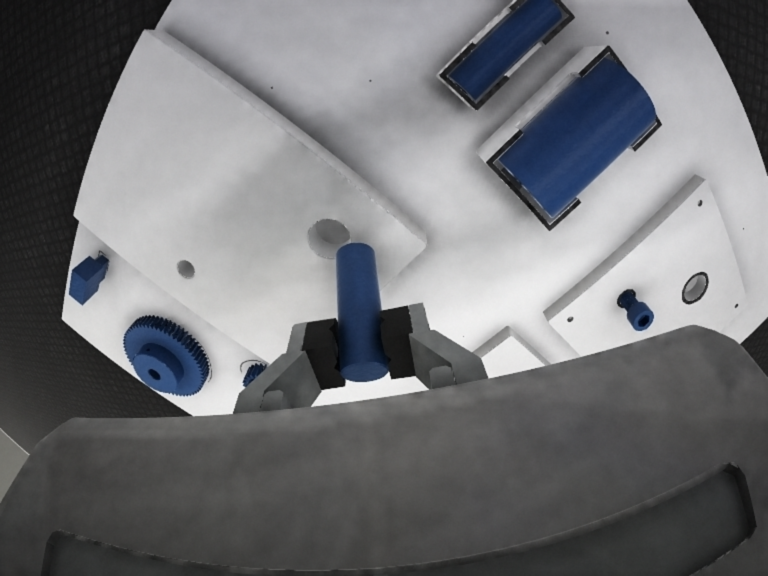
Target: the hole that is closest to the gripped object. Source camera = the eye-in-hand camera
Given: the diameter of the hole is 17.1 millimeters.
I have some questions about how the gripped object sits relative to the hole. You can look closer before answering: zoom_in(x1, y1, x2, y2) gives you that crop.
zoom_in(220, 160, 450, 390)
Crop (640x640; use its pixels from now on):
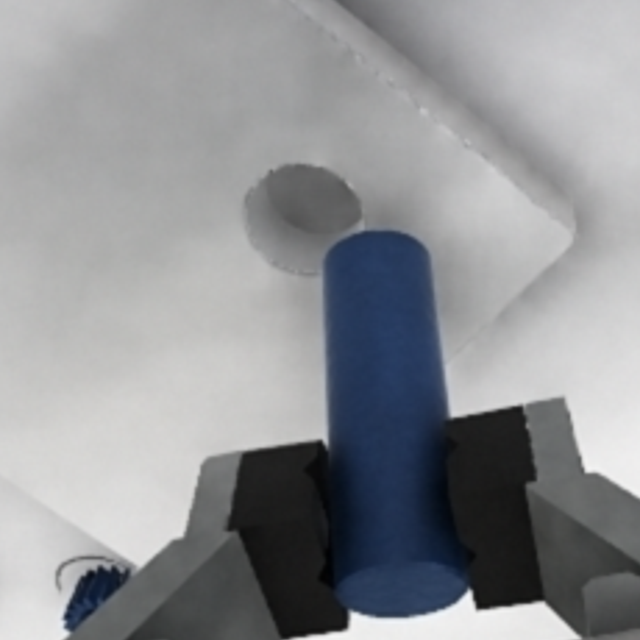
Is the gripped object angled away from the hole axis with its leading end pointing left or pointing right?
Left
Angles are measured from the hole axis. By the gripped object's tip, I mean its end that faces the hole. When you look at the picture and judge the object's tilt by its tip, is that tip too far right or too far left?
The tip is too far left.
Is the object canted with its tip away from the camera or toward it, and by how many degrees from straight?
Tip toward the camera, 18°
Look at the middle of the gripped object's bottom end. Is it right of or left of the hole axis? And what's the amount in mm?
Right, 11.9 mm
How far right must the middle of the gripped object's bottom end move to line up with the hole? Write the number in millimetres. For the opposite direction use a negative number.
-11.9
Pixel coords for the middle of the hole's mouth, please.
x=303, y=221
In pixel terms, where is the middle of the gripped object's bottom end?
x=376, y=265
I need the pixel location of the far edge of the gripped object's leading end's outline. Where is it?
x=359, y=299
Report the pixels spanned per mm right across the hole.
6.9
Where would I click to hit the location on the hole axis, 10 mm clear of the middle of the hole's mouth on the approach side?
x=290, y=252
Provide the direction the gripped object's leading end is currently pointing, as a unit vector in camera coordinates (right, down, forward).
[-0.10, -0.81, 0.58]
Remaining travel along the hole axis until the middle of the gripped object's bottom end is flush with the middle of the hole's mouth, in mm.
6.9 mm
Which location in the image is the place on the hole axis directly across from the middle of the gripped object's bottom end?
x=294, y=242
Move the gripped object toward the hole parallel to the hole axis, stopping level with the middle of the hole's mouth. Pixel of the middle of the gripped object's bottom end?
x=382, y=243
